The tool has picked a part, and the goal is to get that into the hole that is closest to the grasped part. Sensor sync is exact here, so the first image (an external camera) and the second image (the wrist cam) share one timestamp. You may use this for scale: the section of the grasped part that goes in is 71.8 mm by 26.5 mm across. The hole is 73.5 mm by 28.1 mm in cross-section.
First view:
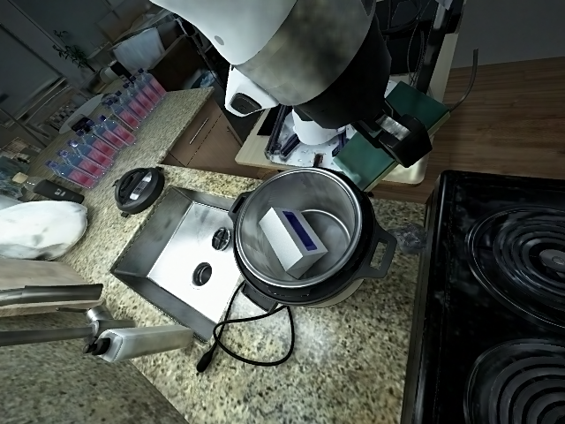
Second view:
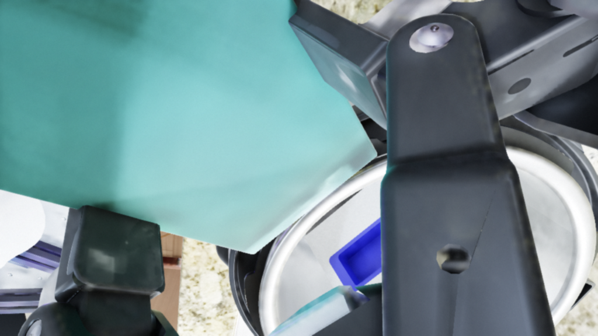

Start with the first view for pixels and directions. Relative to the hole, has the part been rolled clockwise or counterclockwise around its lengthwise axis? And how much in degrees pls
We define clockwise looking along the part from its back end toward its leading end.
1° clockwise
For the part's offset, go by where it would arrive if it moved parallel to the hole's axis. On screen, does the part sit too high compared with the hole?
Yes
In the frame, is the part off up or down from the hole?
up
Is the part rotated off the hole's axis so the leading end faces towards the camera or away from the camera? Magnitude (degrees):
5° away
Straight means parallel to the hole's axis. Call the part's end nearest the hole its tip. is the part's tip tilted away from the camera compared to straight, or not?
yes
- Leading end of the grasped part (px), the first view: [349, 176]
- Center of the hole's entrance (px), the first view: [299, 229]
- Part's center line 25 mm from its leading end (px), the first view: [361, 163]
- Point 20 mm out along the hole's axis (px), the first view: [306, 222]
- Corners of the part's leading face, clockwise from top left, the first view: [332, 159], [339, 163], [368, 193], [361, 191]
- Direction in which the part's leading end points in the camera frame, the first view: [-0.55, 0.66, 0.51]
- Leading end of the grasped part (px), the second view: [300, 186]
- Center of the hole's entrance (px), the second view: [382, 242]
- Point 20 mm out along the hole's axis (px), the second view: [374, 236]
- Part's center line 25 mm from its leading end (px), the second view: [273, 165]
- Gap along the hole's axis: 126.6 mm
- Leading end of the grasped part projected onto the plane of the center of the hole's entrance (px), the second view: [377, 246]
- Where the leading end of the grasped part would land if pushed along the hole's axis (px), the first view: [297, 227]
